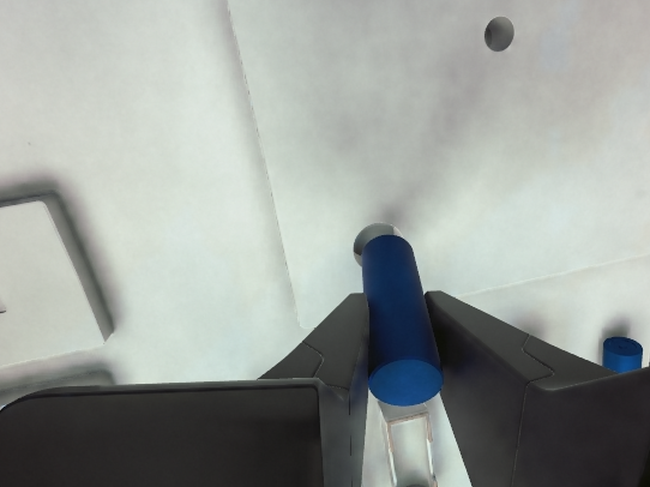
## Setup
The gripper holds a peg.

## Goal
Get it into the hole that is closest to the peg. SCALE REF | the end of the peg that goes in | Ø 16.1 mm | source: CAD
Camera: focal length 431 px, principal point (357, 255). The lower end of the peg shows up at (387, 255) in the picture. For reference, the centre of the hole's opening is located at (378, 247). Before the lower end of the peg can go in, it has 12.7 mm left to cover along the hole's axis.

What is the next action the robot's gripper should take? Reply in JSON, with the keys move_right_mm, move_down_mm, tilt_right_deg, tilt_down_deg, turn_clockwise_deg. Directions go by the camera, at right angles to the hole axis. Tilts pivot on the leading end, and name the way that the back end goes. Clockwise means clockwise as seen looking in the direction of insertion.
{"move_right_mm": 0.2, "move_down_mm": 1.8, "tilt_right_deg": 8, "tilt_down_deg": -12, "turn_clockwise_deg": 0}

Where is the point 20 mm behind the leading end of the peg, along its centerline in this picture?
(393, 296)

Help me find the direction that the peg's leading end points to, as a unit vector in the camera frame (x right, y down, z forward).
[-0.02, -0.54, 0.84]

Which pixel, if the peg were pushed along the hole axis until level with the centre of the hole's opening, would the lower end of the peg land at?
(378, 242)
